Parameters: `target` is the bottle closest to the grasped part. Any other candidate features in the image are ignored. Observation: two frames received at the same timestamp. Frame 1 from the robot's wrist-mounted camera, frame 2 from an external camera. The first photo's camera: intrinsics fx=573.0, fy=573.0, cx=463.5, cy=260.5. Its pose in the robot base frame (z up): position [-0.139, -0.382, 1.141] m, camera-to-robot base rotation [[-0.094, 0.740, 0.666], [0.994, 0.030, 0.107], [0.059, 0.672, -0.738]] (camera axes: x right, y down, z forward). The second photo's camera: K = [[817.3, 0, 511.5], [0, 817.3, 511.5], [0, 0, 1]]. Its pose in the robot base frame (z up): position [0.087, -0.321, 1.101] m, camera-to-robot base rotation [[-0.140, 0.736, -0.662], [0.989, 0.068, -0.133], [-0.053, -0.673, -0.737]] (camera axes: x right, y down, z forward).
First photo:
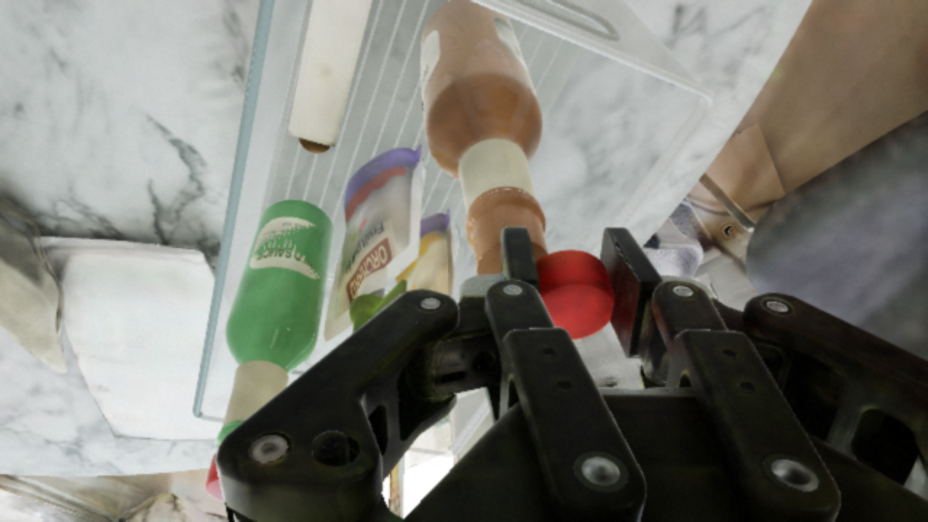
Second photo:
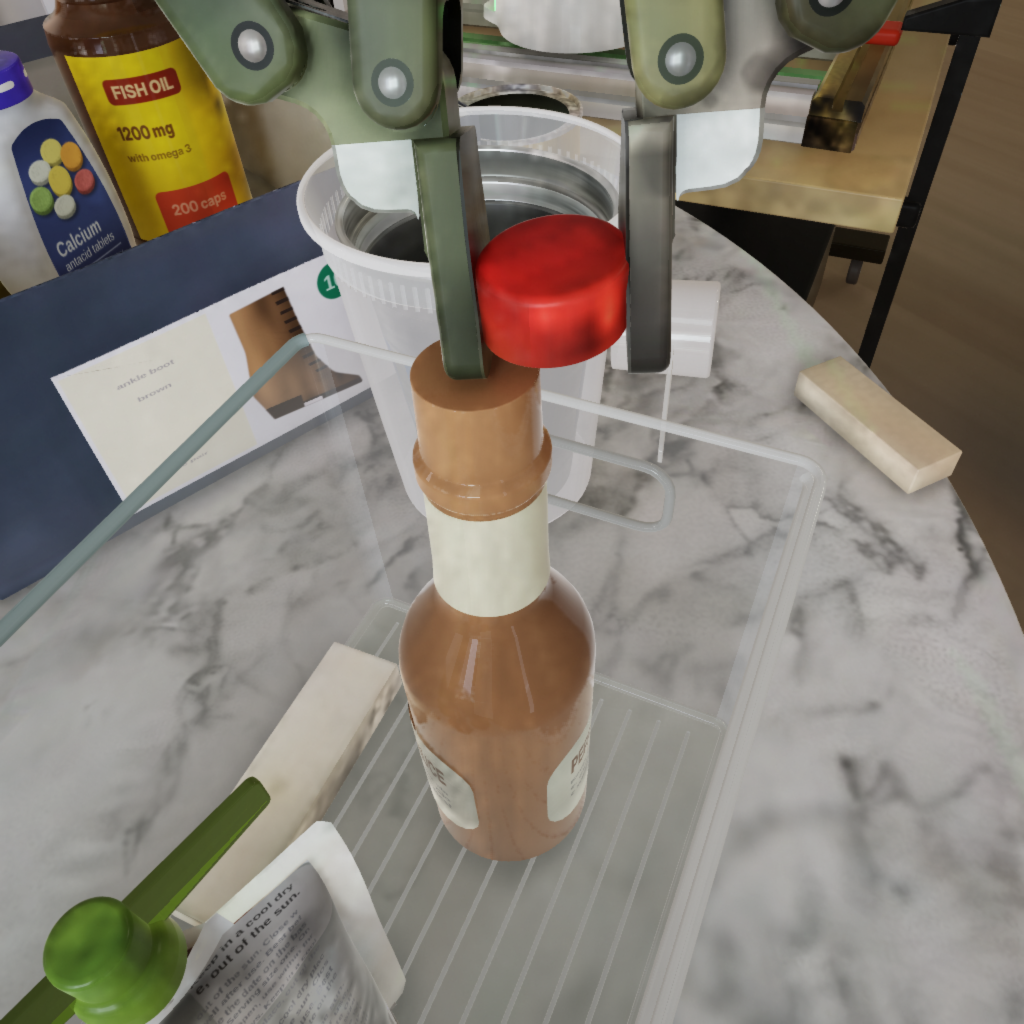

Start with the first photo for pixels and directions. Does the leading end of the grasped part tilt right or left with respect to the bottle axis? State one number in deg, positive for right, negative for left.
4

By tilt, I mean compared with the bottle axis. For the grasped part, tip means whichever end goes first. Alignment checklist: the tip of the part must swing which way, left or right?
left

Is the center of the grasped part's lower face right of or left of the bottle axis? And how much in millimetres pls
13.9 mm right
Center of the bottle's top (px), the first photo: [513, 268]
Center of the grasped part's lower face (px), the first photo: [564, 281]
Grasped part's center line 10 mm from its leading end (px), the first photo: [569, 307]
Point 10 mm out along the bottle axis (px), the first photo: [517, 291]
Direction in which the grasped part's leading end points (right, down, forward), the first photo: [0.01, -0.68, 0.73]
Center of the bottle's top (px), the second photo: [474, 368]
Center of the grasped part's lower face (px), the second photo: [555, 320]
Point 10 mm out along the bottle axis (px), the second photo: [468, 318]
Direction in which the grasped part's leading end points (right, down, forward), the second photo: [0.12, 0.66, 0.74]
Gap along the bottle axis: 8.3 mm
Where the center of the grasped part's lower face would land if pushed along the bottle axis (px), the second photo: [555, 361]
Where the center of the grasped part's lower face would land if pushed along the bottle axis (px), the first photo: [559, 262]
